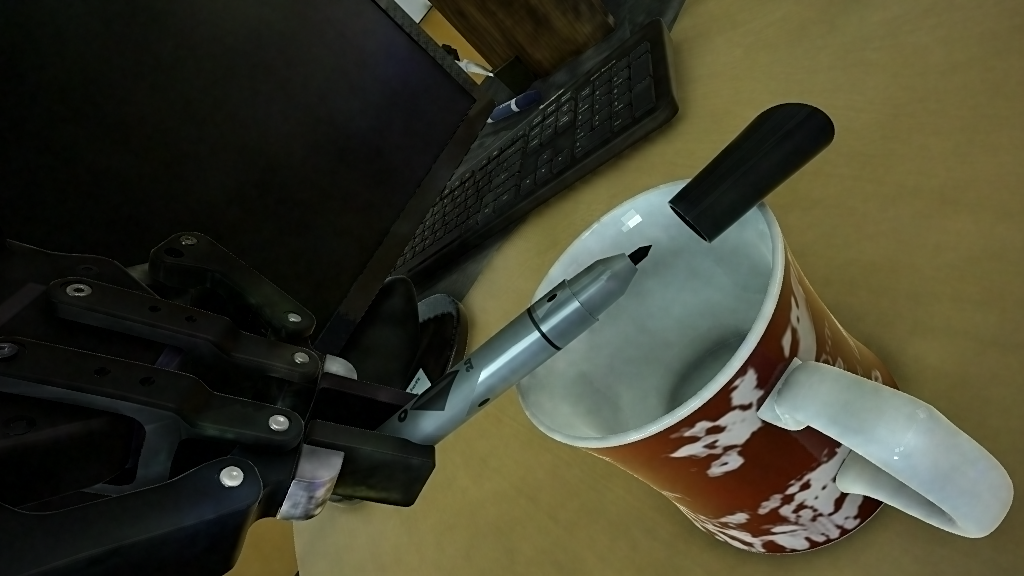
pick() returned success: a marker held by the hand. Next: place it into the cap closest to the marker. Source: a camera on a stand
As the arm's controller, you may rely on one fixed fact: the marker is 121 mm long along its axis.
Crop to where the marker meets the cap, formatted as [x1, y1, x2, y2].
[570, 180, 760, 370]
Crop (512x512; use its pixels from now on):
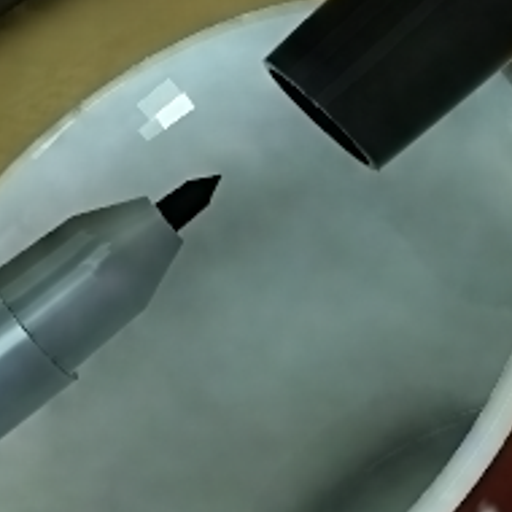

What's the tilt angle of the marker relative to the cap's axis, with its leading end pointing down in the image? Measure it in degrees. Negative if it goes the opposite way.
5
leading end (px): [222, 173]
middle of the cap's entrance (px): [319, 116]
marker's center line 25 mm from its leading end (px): [24, 328]
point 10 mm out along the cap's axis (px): [244, 186]
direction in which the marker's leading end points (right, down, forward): [0.75, -0.62, -0.23]
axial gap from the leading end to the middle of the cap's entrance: 10.6 mm
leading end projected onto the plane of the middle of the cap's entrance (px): [304, 96]
